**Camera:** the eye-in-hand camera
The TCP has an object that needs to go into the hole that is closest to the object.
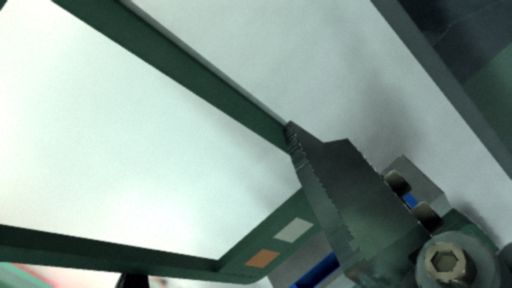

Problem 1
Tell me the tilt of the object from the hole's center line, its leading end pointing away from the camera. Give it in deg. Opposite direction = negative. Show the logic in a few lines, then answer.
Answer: If it were straight, the object would be seen about 25° from end-on
It's seen about 30° from end-on
Its back end leans 30 - 25 = 5° away from the camera, so its leading end points towards the camera
Final answer: -5

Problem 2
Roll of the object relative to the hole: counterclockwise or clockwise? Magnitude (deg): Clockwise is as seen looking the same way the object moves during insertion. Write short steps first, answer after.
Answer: Across its leading end, its midline runs from (256, 276) to (359, 191)
Matched to the hole, that would run from (257, 277) to (358, 189)
So it's rolled about 2° clockwise
Final answer: 2 degrees clockwise

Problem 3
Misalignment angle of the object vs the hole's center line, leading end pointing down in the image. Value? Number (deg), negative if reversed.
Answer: 2

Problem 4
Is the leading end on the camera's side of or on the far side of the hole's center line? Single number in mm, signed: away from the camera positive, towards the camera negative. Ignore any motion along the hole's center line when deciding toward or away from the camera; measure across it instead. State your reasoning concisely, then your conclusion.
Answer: Leading end at (305, 235), hole at (349, 248)
Gap along the axis ≈ 35.5 mm
Pushed straight in, it lands at (331, 242)
Its miss has a component of 19.0 px away from the camera
Scale that way ≈ 1.74 px/mm
Offset = 19.0 / 1.74 = 10.9 mm
Final answer: 10.9

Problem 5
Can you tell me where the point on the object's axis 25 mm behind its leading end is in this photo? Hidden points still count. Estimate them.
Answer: (278, 226)

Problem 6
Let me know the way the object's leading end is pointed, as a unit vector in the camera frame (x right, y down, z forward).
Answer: [0.59, 0.36, 0.73]

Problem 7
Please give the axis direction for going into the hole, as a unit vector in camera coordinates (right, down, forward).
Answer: [0.53, 0.32, 0.78]
